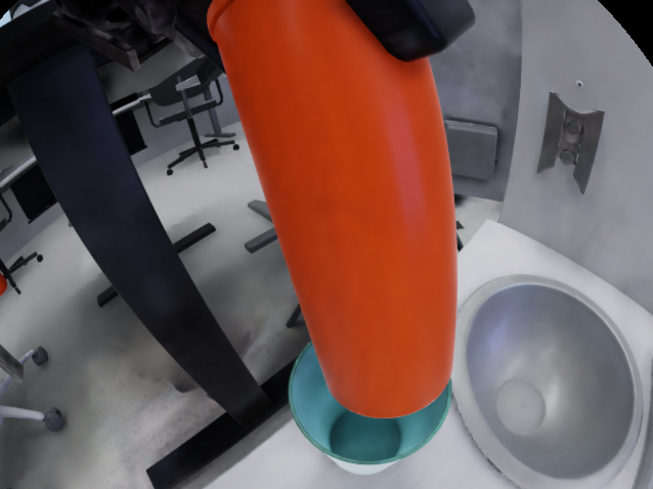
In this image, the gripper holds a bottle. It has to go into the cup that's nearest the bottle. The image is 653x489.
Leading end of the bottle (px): (388, 365)
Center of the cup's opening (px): (370, 382)
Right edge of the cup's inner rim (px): (448, 388)
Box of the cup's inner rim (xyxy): [291, 320, 447, 459]
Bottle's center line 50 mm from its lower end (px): (356, 175)
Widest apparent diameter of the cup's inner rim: 156 px
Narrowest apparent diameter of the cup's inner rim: 139 px
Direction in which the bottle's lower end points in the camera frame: [0.26, 0.82, 0.50]
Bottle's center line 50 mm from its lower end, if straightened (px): (406, 192)
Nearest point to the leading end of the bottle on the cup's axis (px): (371, 370)
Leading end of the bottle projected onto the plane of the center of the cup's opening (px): (386, 377)
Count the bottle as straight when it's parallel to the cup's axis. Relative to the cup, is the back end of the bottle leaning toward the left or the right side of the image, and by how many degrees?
Toward the left side, 10 degrees
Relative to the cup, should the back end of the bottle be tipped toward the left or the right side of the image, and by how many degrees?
Toward the right side, 10 degrees
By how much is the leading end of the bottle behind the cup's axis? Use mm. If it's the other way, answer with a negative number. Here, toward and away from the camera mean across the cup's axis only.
2
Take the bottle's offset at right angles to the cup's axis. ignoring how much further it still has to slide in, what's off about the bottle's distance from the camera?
it's too far
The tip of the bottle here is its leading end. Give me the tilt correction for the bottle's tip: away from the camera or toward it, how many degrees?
Away from the camera, 12°
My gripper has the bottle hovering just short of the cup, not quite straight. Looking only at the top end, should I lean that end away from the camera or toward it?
Toward the camera.
